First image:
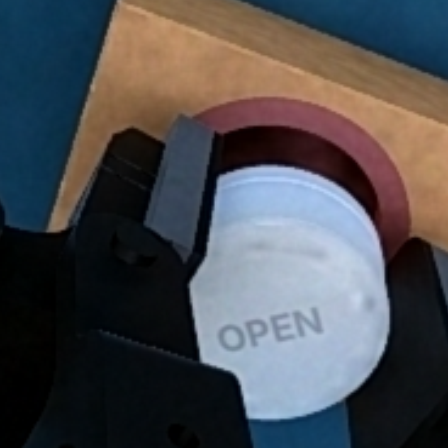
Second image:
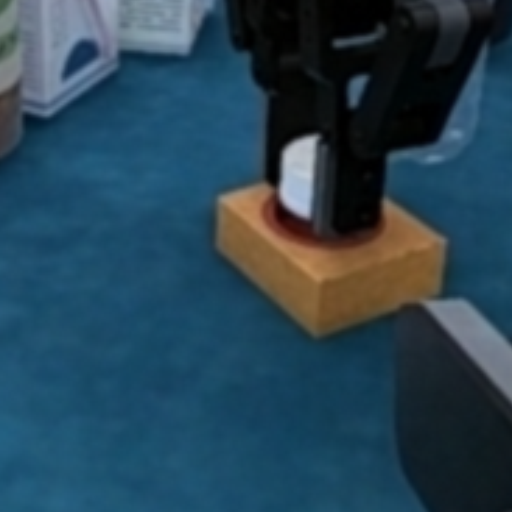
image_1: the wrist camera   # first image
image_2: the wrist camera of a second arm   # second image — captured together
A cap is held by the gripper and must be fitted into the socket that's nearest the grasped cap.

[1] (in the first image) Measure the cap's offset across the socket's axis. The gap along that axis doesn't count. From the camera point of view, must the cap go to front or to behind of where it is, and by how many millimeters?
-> To front, 3.1 mm
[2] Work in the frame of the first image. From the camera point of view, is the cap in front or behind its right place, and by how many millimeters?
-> Behind, 3.1 mm
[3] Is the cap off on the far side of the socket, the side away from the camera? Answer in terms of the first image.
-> Yes
